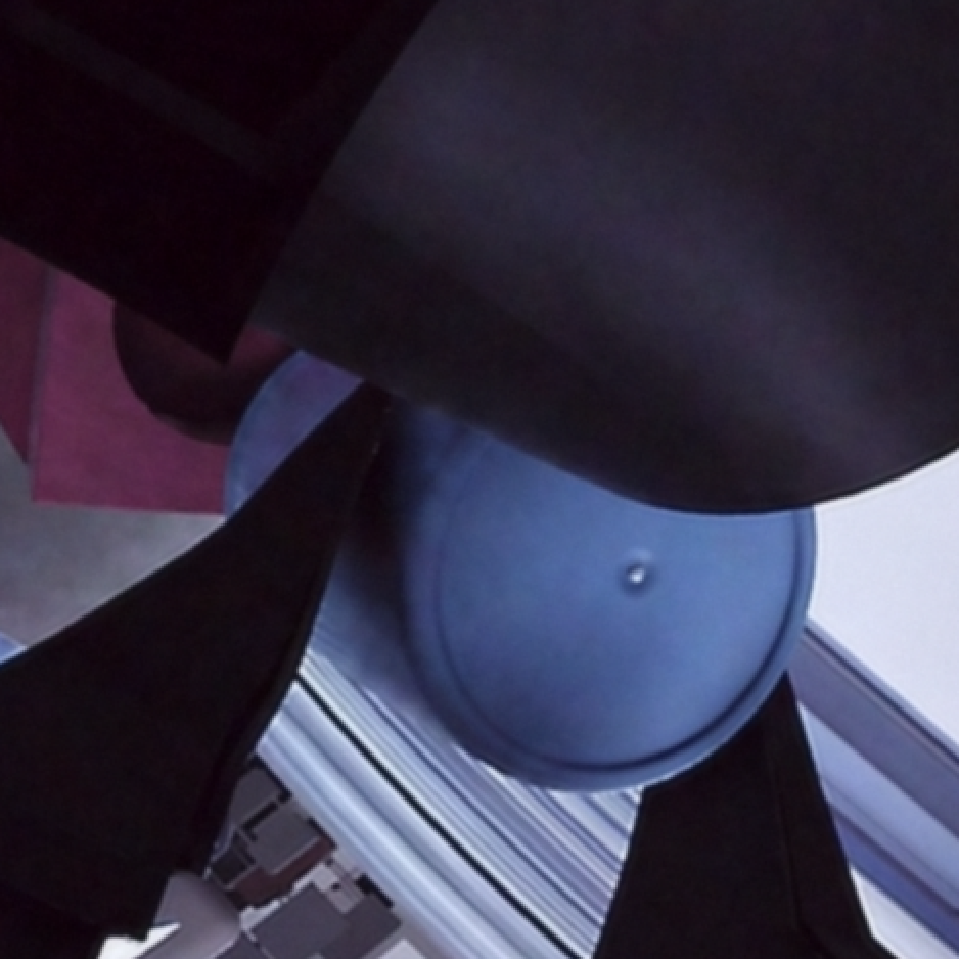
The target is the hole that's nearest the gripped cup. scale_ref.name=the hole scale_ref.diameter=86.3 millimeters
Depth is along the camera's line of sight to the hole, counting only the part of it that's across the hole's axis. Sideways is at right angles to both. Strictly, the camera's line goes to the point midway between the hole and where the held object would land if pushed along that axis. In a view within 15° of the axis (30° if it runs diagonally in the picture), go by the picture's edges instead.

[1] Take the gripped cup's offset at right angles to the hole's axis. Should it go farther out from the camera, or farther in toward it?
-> Farther in toward the camera, 22.0 mm.
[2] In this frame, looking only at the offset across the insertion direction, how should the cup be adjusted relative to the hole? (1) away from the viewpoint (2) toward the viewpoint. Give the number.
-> 2
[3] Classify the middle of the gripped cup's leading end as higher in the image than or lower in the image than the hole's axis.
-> lower
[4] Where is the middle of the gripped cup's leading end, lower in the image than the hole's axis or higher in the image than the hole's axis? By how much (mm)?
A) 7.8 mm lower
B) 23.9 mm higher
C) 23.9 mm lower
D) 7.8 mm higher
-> C
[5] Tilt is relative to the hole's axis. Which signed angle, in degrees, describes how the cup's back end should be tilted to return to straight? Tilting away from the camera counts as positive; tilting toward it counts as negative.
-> +16°
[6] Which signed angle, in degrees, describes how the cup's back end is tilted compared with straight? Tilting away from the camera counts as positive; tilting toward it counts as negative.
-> -16°
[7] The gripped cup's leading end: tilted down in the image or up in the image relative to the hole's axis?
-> down
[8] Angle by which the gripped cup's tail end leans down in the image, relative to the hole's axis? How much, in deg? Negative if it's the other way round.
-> -5
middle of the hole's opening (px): (240,319)
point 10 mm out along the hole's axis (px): (249,322)
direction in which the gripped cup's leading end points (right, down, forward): [-0.27, 0.14, 0.95]
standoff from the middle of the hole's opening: 107.5 mm
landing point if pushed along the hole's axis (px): (264,410)
